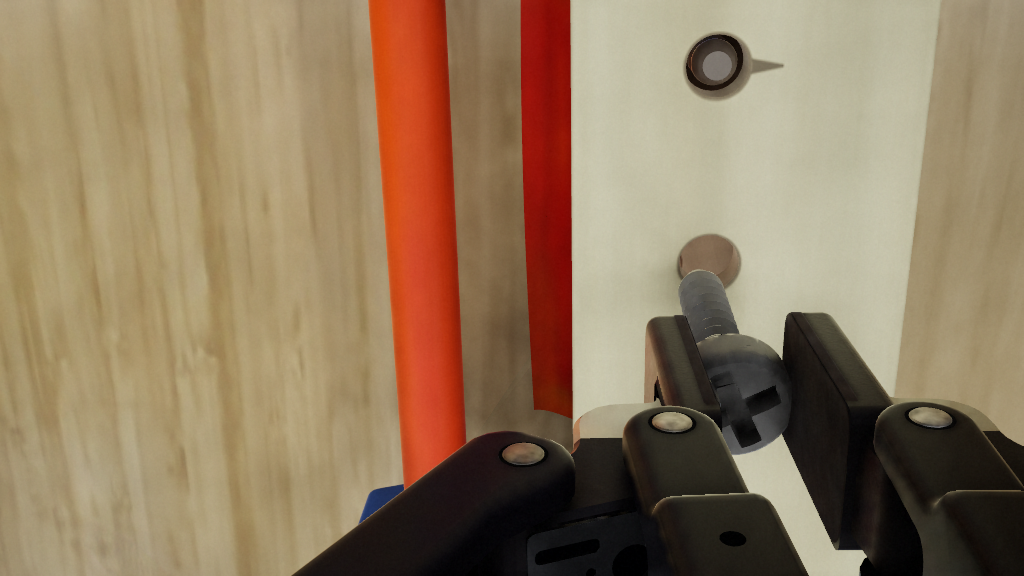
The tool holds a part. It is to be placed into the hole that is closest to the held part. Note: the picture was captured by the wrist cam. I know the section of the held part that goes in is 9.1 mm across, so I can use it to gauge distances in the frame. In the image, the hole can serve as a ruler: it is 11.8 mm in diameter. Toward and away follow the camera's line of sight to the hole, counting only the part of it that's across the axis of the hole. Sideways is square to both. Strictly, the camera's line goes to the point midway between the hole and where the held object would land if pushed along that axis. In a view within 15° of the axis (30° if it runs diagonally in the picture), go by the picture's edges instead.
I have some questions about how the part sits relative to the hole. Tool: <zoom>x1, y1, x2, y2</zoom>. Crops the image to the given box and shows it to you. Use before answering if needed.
<zoom>600, 190, 780, 370</zoom>
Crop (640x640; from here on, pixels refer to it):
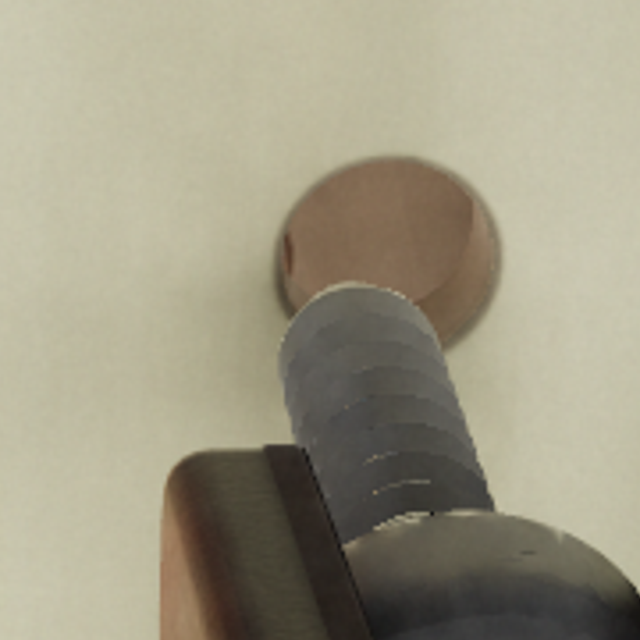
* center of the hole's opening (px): (387, 263)
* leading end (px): (348, 326)
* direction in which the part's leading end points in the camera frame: [0.04, -0.42, 0.91]
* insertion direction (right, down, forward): [0.06, -0.36, 0.93]
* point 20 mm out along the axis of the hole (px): (433, 391)
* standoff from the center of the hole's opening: 2.1 mm
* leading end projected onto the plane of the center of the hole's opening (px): (344, 313)
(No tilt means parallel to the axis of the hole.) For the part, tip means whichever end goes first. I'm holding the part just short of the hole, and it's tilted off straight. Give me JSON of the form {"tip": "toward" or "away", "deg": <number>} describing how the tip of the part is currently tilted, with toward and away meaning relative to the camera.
{"tip": "toward", "deg": 4}
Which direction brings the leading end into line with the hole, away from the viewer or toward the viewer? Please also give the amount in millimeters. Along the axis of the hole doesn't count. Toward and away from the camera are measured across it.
2.1 mm toward
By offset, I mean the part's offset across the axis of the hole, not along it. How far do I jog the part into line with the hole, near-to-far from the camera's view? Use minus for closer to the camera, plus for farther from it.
-2.1 mm
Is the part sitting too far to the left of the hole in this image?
Yes
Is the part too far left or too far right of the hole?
left
